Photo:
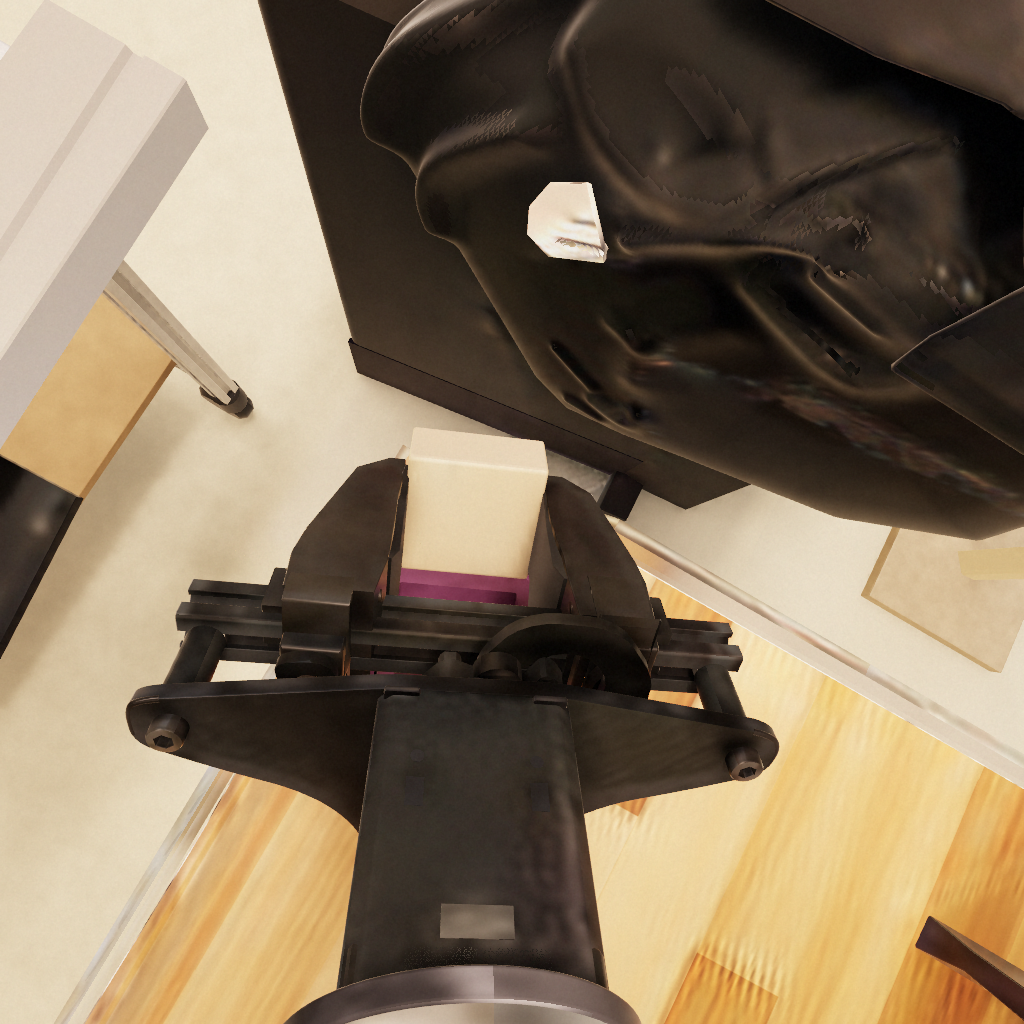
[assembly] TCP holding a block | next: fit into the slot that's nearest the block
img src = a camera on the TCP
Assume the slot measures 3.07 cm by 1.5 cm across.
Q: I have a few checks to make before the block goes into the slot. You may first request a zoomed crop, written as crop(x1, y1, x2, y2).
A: crop(350, 430, 640, 720)
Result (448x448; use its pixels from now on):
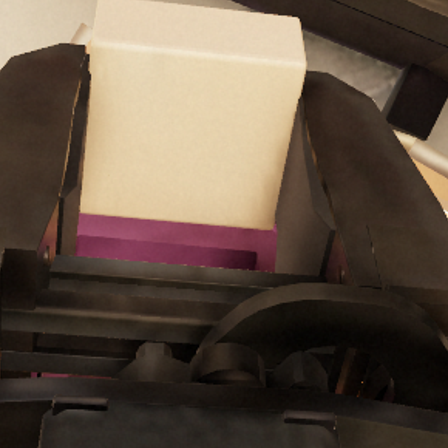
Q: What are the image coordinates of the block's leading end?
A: (177, 196)
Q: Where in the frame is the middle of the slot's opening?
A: (167, 269)
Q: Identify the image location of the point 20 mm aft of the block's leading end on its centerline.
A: (191, 90)
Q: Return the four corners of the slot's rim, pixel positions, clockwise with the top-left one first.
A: (77, 234), (257, 251), (263, 306), (68, 288)
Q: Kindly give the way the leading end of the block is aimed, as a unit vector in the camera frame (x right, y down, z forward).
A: [-0.15, 0.82, 0.55]
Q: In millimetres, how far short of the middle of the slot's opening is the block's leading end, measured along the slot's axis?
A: 13.9 mm
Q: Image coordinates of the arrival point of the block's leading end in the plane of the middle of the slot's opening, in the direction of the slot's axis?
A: (166, 267)
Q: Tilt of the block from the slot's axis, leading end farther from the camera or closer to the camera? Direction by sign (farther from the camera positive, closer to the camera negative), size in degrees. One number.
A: 6
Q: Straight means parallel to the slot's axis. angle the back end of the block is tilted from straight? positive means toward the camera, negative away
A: +6°
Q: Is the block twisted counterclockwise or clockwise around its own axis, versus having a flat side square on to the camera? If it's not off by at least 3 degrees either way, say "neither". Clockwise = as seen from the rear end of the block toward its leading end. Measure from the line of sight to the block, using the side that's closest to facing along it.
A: counterclockwise
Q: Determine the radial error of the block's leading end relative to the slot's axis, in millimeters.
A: 0.4
